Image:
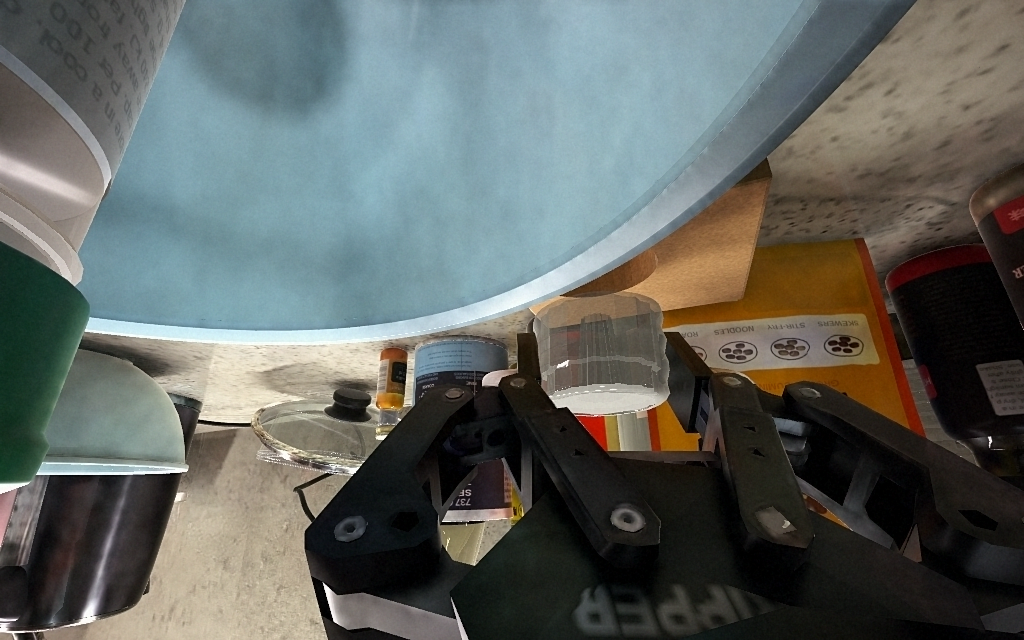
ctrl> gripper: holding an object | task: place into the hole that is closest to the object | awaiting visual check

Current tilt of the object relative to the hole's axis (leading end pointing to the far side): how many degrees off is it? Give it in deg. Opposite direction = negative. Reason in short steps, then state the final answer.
If it were straight, the object would be seen about 69° from end-on
It's seen about 67° from end-on
Its back end leans 69 - 67 = 2° to the near side, so its leading end points to the far side
Answer: 2

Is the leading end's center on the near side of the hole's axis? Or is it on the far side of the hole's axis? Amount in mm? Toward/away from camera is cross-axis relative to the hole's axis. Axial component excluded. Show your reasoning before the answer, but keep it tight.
Leading end at [596, 318], hole at [591, 271]
Gap along the axis ≈ 19.5 mm
Pushed straight in, it lands at [591, 274]
Its miss has a component of 3.0 px to the far side
Scale that way ≈ 1.1 px/mm
Offset = 3.0 / 1.1 = 2.7 mm
Answer: 2.7 mm to the far side

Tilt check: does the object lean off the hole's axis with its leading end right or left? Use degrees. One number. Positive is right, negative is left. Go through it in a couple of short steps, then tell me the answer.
Leading end at [596, 318]
30 mm back along its center line: [602, 392]
If it were straight, that would be at [603, 392]
The difference has a component of 1.1 px left
At about 2.73 px/mm, that's 1.1 / 2.73 = 0.4 mm
Its back end leans asin(0.4 / 30) = 1° that way, so its leading end points right
Answer: 1

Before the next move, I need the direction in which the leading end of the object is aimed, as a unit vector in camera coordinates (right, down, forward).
[0.00, -0.92, 0.40]

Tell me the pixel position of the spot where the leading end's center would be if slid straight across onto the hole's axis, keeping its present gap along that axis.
[595, 315]
